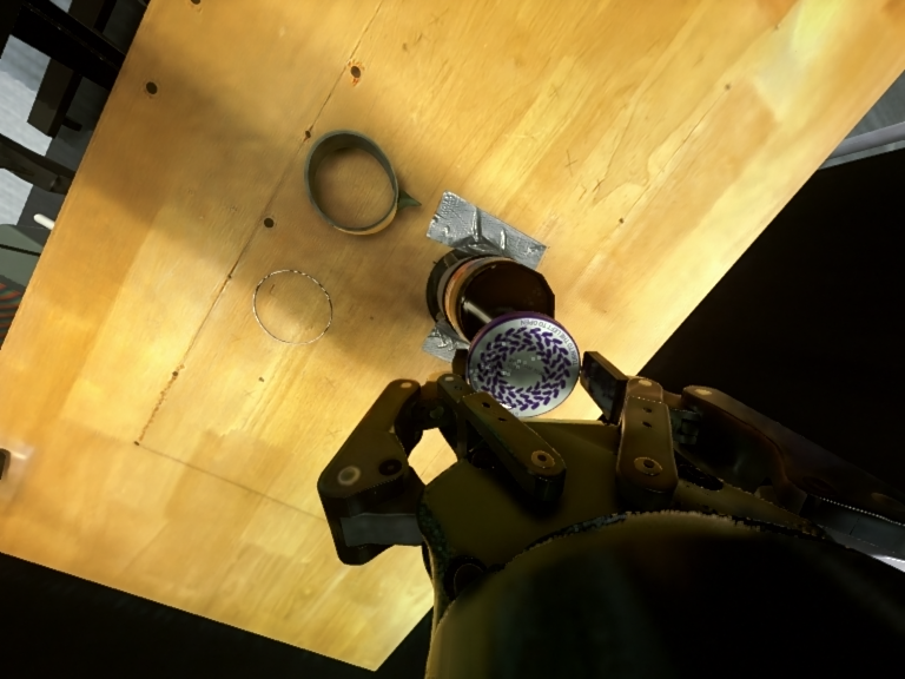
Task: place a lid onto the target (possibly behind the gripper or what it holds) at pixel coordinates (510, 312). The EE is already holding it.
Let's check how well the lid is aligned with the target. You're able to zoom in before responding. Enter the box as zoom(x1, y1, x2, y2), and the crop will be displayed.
zoom(410, 190, 680, 460)
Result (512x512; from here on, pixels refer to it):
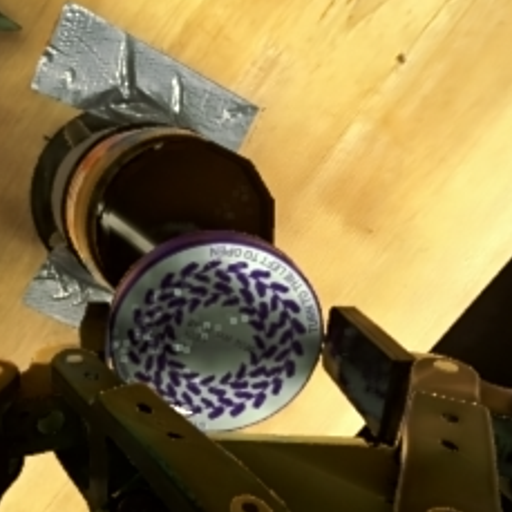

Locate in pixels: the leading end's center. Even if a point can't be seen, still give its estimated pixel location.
(209,331)

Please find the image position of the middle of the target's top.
(190,233)

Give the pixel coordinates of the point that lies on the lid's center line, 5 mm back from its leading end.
(212,337)

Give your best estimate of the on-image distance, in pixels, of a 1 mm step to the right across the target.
2.9

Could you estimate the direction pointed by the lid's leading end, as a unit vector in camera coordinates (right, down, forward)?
[0.07, -0.31, 0.95]

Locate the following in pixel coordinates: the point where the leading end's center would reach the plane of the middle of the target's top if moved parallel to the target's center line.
(195,317)

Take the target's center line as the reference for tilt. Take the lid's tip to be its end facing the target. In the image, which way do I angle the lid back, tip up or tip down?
Tip down

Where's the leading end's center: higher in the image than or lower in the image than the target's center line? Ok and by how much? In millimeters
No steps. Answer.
Lower, 29.8 mm

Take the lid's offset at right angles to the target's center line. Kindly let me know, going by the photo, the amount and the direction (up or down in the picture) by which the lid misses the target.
Down, 29.8 mm

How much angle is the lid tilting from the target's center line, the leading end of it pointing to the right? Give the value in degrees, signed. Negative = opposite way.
9

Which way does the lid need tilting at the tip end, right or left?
Left
